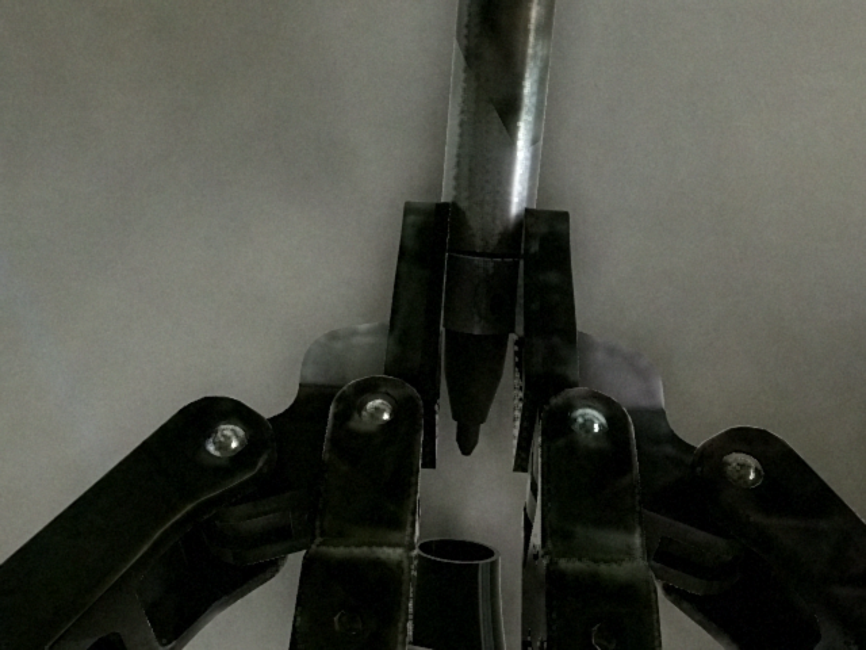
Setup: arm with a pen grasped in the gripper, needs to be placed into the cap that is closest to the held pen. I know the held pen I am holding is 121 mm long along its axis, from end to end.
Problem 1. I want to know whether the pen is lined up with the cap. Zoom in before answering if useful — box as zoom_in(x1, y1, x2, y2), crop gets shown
zoom_in(270, 220, 660, 610)
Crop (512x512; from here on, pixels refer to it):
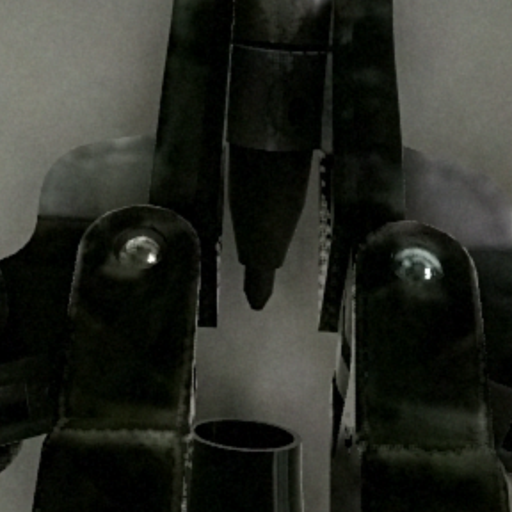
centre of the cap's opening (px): x=244, y=434
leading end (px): x=256, y=310
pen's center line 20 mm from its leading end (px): x=269, y=164
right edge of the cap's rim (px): x=294, y=439
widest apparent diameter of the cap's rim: 101 px
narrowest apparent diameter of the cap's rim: 28 px
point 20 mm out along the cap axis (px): x=256, y=287
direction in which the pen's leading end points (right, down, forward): [-0.08, 0.97, 0.23]
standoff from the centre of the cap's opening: 17.5 mm
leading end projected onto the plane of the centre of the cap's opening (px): x=245, y=440
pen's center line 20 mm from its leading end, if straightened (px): x=269, y=160
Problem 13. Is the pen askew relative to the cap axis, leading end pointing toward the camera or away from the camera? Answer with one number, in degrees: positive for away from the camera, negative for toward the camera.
11
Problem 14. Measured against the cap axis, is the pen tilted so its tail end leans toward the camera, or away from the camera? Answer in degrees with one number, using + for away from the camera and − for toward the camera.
-11
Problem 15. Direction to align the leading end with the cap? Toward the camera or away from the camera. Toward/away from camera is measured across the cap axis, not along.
away
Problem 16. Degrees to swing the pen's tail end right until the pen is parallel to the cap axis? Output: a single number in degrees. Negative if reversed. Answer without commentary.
0
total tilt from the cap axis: 11°
